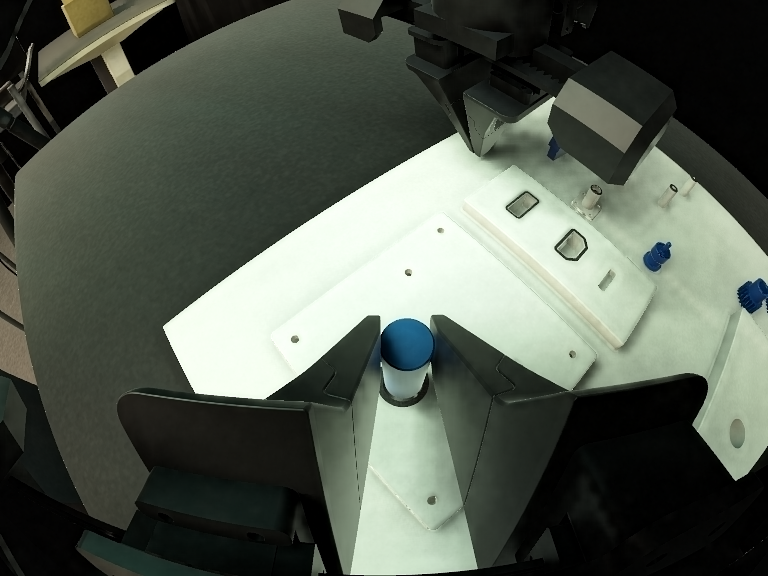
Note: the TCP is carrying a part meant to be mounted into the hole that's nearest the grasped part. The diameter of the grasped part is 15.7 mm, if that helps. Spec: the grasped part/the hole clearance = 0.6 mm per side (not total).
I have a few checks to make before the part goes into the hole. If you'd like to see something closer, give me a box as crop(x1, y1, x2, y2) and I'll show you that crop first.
crop(360, 340, 460, 440)
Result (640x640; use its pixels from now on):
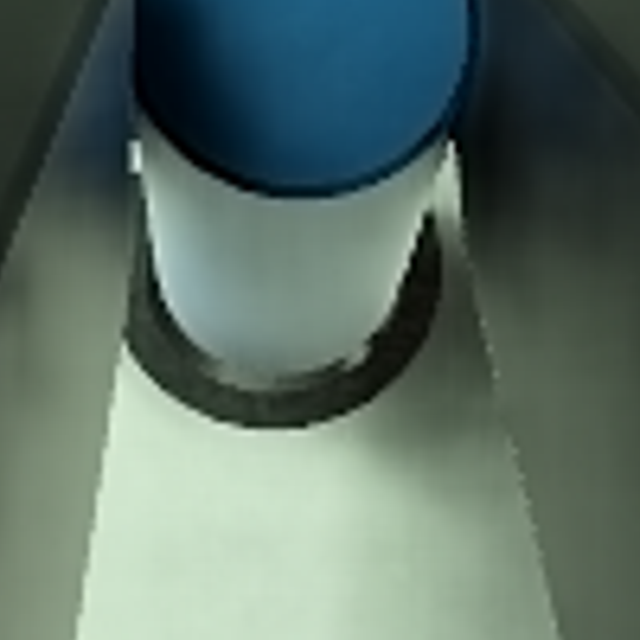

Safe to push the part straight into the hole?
Yes. It's lined up and straight, so push it straight in.

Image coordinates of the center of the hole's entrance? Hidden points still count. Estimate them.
(273,264)

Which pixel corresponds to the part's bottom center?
(279,255)

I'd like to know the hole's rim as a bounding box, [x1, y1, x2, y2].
[142, 140, 402, 392]

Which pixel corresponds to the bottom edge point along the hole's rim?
(275,393)

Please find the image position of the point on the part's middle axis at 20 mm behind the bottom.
(286,181)

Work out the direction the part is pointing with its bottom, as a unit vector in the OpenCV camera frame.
[0.03, 0.45, 0.89]

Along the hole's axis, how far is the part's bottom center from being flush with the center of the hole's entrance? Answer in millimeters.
Hard to tell from nearly end-on: roughly 0 to 10 mm. A side view would settle it.

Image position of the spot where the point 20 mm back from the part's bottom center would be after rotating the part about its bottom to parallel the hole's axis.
(290,174)

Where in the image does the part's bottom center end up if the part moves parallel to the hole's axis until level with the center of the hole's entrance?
(277,267)
